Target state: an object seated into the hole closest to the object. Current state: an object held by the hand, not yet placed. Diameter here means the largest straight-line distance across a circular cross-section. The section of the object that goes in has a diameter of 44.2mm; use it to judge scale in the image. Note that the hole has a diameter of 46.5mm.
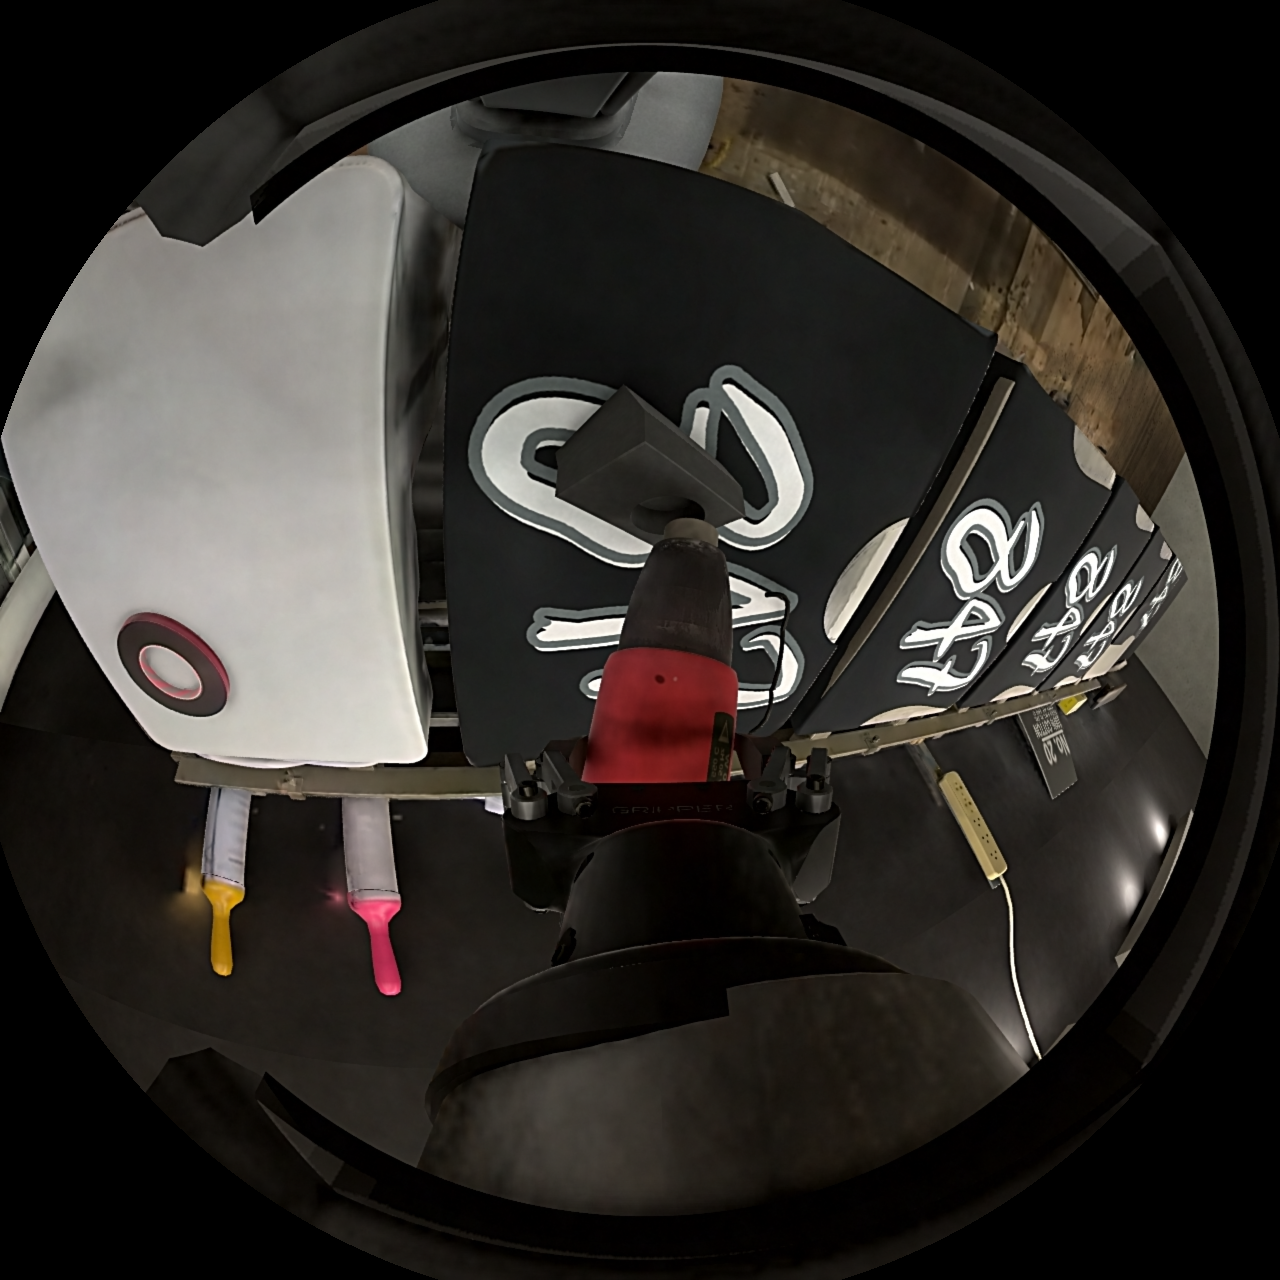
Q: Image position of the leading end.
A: (691, 531)

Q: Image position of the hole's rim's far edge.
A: (669, 534)

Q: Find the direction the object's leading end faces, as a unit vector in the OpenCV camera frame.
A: [0.16, -0.95, 0.27]

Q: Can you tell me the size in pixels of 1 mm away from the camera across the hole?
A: 0.8

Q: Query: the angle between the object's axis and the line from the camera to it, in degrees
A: 60.0°

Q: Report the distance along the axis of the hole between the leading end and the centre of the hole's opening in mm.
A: 16.7 mm

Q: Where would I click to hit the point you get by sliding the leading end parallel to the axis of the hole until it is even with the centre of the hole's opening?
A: (690, 508)

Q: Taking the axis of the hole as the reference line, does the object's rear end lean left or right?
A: left

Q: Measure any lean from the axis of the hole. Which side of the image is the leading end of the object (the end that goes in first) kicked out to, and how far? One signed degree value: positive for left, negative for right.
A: -9.6°

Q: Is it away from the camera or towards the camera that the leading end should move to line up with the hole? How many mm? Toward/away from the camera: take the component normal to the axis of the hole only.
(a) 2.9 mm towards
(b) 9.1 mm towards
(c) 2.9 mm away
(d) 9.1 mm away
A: d
